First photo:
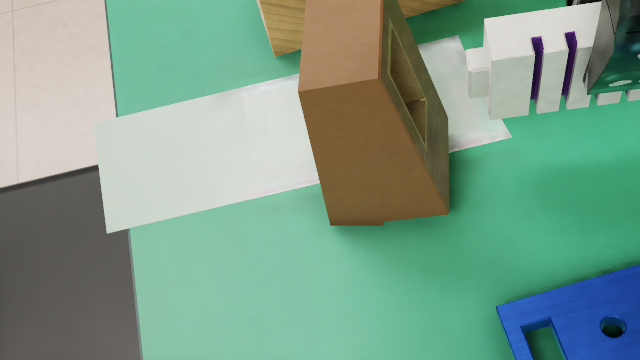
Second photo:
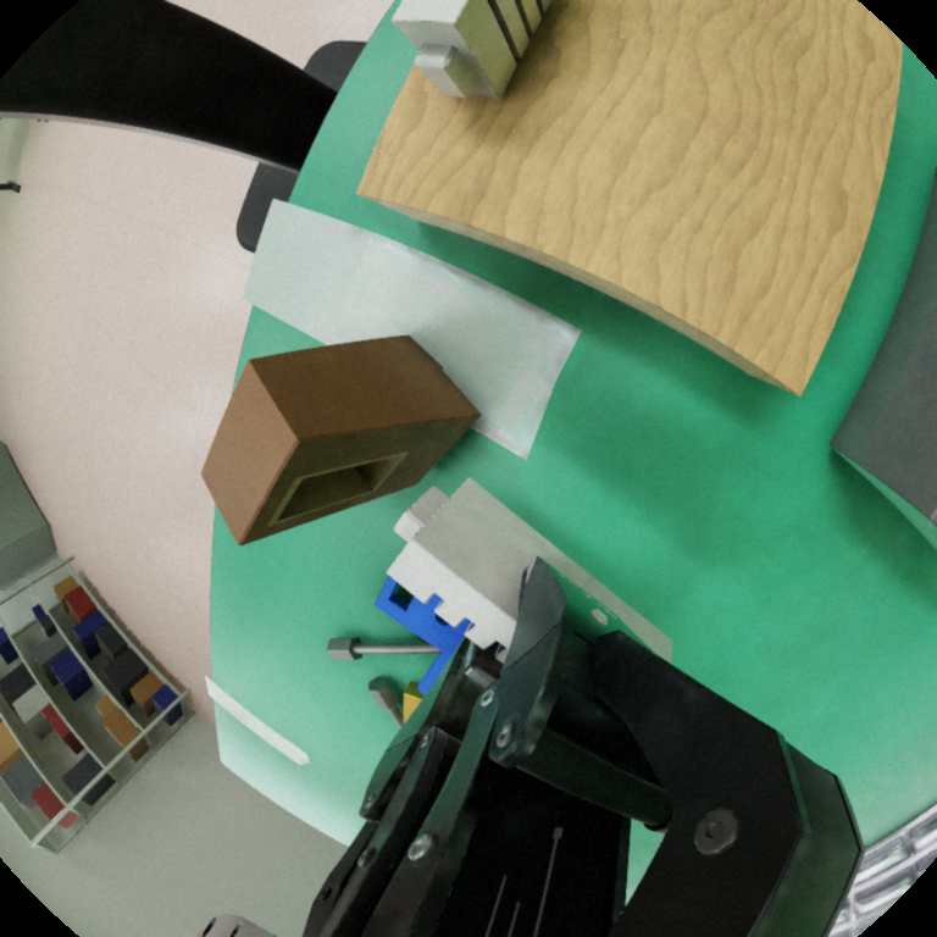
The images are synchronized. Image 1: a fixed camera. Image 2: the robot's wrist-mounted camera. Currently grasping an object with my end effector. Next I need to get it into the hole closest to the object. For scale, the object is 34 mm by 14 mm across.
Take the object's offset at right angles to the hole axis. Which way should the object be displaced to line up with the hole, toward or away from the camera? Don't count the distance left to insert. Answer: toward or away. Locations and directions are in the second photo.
toward
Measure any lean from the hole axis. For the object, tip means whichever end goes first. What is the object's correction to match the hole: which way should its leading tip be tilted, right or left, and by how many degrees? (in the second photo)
Right, 13 degrees
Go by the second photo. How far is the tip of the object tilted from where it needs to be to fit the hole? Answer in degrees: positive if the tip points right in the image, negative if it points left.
-13°
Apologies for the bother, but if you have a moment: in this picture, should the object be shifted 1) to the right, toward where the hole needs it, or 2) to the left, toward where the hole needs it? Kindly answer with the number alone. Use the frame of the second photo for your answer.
2
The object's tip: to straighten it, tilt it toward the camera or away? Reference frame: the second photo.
Away, by 4°.
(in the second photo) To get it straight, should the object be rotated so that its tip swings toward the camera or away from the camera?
Away from the camera
